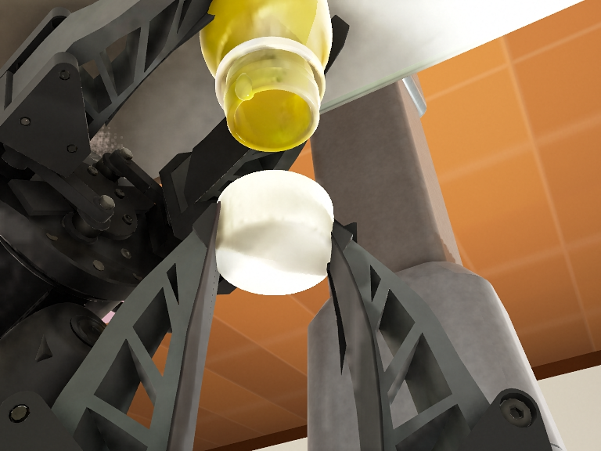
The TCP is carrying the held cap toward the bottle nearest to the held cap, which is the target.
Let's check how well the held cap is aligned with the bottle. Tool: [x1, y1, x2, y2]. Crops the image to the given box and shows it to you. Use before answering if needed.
[130, 20, 390, 280]
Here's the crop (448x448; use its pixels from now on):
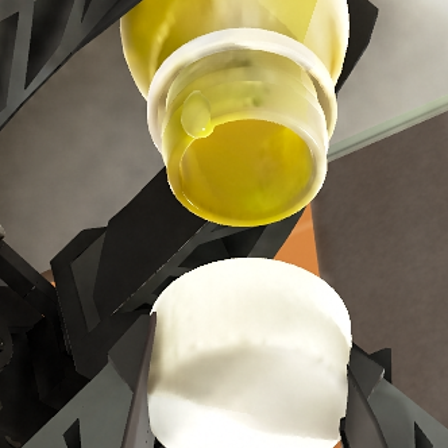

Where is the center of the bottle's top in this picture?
(243, 172)

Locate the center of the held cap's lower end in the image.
(249, 331)

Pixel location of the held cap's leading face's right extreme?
(350, 327)

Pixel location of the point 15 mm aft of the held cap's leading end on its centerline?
(249, 405)

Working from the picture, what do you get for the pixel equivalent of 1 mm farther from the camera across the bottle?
4.6

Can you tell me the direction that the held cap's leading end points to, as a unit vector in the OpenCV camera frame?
[-0.03, -0.73, 0.68]

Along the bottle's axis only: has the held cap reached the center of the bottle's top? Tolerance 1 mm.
no

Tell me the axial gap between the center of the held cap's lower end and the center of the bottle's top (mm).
23.7 mm

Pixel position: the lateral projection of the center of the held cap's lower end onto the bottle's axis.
(253, 285)

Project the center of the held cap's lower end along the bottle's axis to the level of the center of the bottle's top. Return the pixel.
(241, 221)

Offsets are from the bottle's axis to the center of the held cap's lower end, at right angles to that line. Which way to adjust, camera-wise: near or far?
Near.

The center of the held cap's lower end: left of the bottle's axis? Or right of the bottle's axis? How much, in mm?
left, 1.1 mm

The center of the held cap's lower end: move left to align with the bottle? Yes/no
no

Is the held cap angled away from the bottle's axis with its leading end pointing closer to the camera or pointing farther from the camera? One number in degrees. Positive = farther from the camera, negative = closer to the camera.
7

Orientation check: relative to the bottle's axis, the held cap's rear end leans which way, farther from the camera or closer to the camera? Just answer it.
closer

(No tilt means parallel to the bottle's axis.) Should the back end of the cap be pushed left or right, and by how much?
Right, 3°

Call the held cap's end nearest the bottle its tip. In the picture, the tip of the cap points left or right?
right
